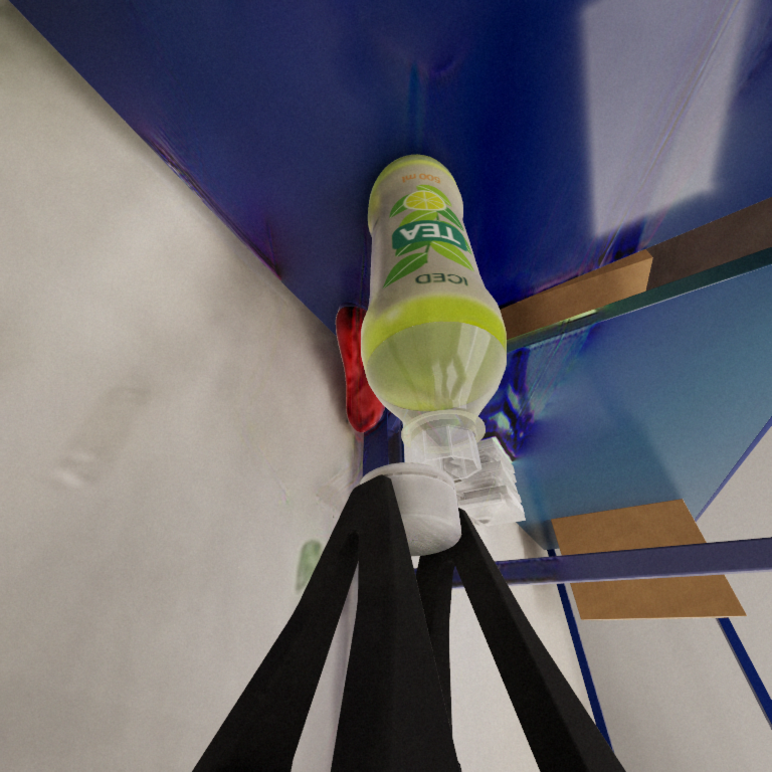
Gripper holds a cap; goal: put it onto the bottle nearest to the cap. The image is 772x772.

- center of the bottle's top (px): [447, 469]
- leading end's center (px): [406, 488]
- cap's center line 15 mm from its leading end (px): [408, 536]
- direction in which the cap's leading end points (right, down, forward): [0.01, -0.70, 0.72]
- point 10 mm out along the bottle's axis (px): [451, 497]
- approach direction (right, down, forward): [-0.02, -0.80, 0.60]
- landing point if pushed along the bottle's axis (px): [405, 461]
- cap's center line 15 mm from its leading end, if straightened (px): [409, 538]
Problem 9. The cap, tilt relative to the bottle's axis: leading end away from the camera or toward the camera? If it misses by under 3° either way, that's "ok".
away
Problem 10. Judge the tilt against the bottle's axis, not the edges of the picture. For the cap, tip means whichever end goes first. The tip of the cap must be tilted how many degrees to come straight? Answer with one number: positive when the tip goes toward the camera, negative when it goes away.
+9°
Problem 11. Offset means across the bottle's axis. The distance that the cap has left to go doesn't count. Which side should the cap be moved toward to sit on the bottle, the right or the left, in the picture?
right
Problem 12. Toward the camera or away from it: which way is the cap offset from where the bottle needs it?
Toward
